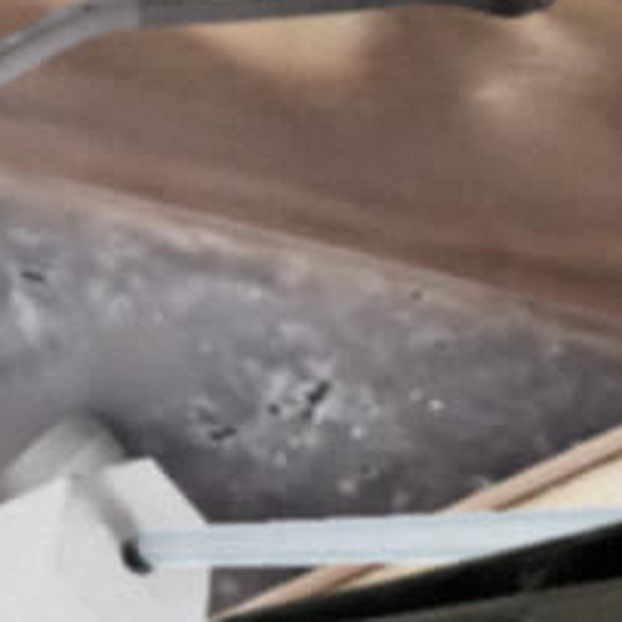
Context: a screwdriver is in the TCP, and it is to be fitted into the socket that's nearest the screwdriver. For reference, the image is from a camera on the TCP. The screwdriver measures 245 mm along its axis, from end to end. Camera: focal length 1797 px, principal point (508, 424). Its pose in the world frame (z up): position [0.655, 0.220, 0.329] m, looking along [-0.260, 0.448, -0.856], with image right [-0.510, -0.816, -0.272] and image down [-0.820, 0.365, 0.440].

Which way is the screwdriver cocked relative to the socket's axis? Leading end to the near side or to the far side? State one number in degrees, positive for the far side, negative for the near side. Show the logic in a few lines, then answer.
Leading end at (150, 547)
50 mm back along its center line: (307, 541)
If it were straight, that would be at (331, 481)
The difference has a component of 37.0 px to the near side
At about 4.08 px/mm, that's 37.0 / 4.08 = 9.1 mm
Its rear end leans asin(9.1 / 50) = 10° that way, so its leading end points to the far side
Answer: 10
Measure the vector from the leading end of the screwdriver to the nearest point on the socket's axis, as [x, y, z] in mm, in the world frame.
[-0.2, 0.1, 0.3]
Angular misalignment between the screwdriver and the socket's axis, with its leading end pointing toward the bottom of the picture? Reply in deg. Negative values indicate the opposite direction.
-9
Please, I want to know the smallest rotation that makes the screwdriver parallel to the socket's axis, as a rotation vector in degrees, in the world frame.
[13, 1, 5]
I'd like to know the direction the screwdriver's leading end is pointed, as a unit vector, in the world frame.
[0.10, 0.91, -0.41]
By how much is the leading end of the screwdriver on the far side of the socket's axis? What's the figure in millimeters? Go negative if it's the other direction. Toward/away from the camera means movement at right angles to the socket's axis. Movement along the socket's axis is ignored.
0.2
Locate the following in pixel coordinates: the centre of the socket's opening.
(139, 553)
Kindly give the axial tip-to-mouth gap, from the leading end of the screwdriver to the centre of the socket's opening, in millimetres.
3.4
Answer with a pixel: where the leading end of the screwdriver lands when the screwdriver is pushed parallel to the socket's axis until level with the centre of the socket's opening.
(139, 551)
